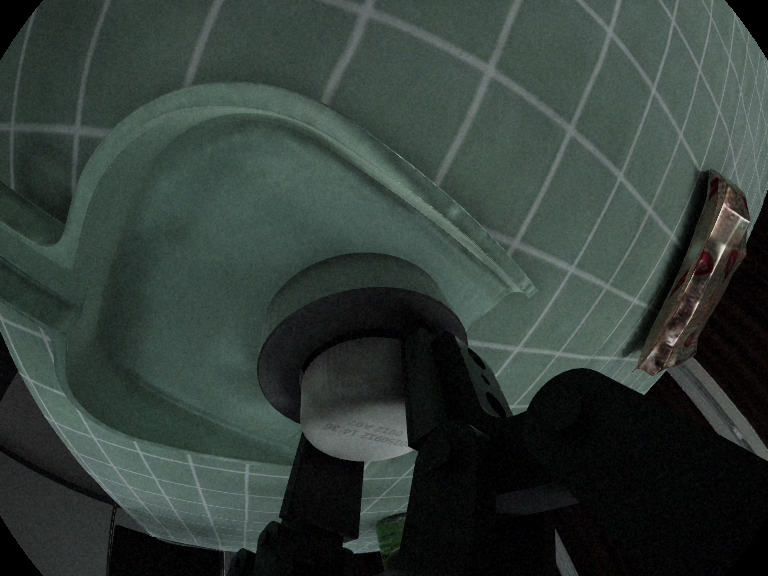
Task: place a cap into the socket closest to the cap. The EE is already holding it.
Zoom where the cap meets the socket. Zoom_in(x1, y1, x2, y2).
zoom_in(260, 250, 490, 480)
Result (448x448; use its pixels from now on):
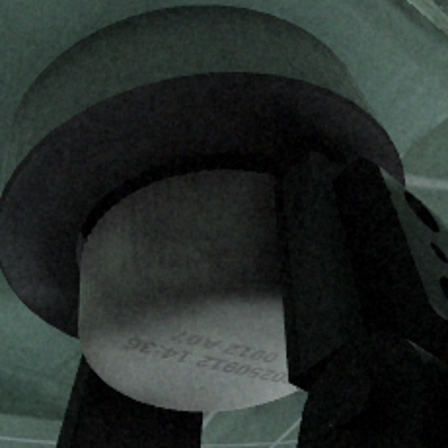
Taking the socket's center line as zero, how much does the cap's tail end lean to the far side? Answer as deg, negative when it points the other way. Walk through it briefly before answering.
If it were straight, the cap would be seen about 53° from end-on
It's seen about 49° from end-on
Its tail end leans 53 - 49 = 4° to the near side, so its leading end points to the far side
Final answer: -4
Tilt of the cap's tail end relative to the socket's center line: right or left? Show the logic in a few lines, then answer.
Leading end at [213, 267]
10 mm back along its center line: [220, 317]
If it were straight, that would be at [224, 319]
The difference has a component of 3.8 px left
At about 6.77 px/mm, that's 3.8 / 6.77 = 0.6 mm
Its tail end leans asin(0.6 / 10) = 3° that way, so its leading end points right
Final answer: left
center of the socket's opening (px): [208, 251]
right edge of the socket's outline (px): [334, 222]
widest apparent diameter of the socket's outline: 260 px
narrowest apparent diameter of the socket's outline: 166 px
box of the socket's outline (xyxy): [76, 152, 334, 323]
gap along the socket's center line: 3.7 mm
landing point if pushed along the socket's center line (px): [209, 250]
